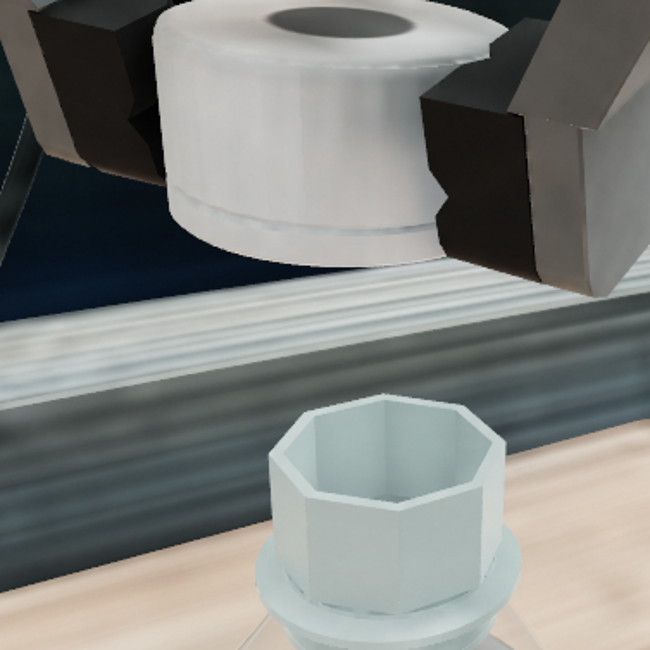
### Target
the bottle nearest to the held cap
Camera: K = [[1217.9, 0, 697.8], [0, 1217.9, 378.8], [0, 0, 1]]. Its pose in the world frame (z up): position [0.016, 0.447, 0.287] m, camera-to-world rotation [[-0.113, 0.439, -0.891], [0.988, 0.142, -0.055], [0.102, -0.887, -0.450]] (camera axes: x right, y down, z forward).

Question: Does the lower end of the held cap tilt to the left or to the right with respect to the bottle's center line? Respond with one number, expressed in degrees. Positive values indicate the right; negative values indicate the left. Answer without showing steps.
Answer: 0

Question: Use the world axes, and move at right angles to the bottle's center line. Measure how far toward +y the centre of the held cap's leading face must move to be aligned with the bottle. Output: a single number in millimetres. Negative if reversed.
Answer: 0.8

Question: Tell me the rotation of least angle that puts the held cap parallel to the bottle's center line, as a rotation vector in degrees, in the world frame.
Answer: [0, 0, 0]

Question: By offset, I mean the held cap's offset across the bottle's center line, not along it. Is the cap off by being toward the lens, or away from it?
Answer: Toward the lens, 8.1 mm.

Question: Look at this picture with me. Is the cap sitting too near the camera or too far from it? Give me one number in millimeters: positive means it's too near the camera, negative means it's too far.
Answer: +8.1 mm

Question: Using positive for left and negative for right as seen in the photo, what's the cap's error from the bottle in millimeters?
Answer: +3.9 mm

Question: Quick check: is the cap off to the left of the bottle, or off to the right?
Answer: It's off to the left.

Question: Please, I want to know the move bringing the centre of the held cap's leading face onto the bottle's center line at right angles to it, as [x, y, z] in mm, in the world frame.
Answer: [-8.9, 0.8, 0.0]

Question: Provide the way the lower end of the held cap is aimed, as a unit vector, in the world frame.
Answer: [0.00, 0.00, -1.00]

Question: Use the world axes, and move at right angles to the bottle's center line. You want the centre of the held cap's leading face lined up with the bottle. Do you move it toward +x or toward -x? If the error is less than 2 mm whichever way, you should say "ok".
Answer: -x

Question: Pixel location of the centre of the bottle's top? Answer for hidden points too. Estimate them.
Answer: [391, 447]

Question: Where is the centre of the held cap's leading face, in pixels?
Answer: [347, 205]

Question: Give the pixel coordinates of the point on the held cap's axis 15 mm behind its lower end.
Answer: [342, 49]

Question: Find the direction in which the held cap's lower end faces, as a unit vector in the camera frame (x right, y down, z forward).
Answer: [-0.10, 0.89, 0.45]

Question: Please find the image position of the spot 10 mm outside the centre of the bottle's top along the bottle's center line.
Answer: [390, 369]

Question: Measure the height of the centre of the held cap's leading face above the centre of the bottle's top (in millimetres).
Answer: 31.9 mm

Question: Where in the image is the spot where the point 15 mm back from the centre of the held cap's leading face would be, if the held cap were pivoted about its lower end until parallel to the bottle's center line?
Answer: [343, 48]

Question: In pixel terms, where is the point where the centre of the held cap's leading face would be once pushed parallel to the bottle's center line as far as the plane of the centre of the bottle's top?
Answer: [355, 486]
